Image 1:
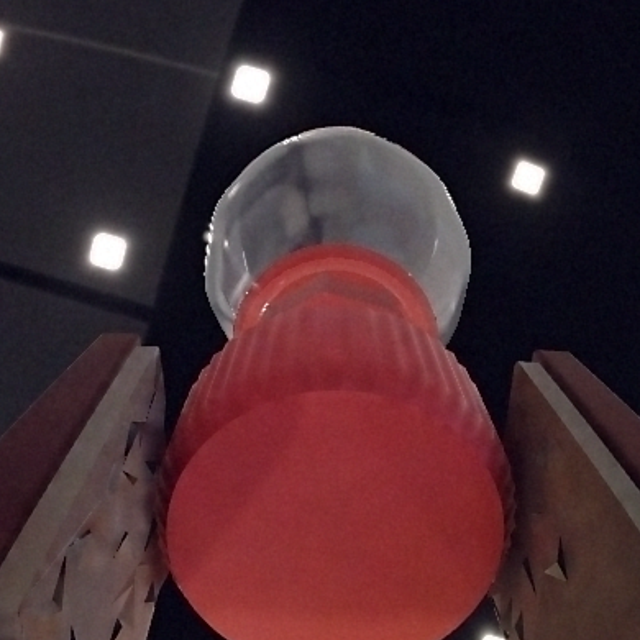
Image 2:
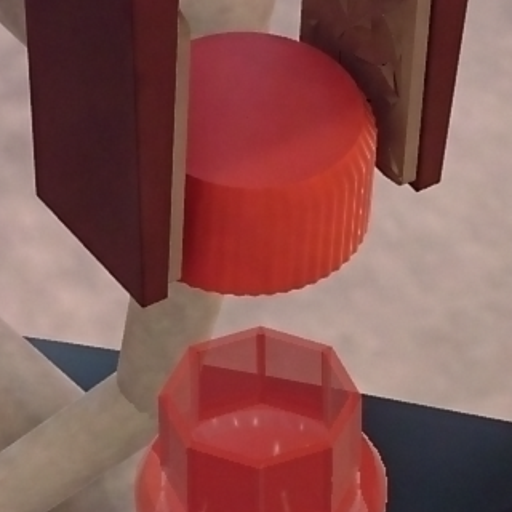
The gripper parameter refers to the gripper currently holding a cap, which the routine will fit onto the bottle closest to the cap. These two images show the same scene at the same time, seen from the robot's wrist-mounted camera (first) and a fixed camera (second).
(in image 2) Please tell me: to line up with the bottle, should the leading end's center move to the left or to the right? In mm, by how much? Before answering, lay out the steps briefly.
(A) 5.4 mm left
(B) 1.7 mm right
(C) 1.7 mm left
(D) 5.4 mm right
Leading end at [243, 207], bottle at [259, 396]
Gap along the axis ≈ 29.2 mm
Pushed straight on, it lands at [246, 381]
Its miss has a component of 13.5 px to the left
Scale that way ≈ 8.08 px/mm
Offset = 13.5 / 8.08 = 1.7 mm
Final answer: B

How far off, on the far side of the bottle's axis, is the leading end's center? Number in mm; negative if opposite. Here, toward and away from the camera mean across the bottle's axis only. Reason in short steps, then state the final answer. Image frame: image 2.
Image 2: leading end at [243, 207], bottle at [259, 396]
Image 1: leading end at [333, 454], bottle at [334, 382]
Let g be the gap along the axis, d the offset away from image 2's camera, and s the offset to the right in image 2
s ≈ -1.7 mm
In image 2 it looks 22.6 mm out along the axis: 0.71 g + 0.7 d = 22.6
In image 1 it looks 6.9 mm out along the axis: 0.34 g - 0.77 d + 0.54 s = 6.9
Solving: g = 29.2 mm, d = 2.7 mm
Final answer: 2.7

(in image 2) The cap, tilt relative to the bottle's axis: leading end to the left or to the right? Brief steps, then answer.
Leading end at [243, 207]
10 mm back along its center line: [247, 146]
If it were straight, that would be at [243, 144]
The difference has a component of 4.0 px to the right
At about 8.48 px/mm, that's 4.0 / 8.48 = 0.5 mm
Its tail end leans asin(0.5 / 10) = 3° that way, so its leading end points to the left
Final answer: Left
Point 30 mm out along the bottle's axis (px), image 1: [331, 486]
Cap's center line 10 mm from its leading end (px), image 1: [334, 508]
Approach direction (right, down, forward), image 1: [0.09, -0.40, 0.91]
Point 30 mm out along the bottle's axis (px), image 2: [258, 217]
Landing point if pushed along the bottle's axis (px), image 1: [336, 361]
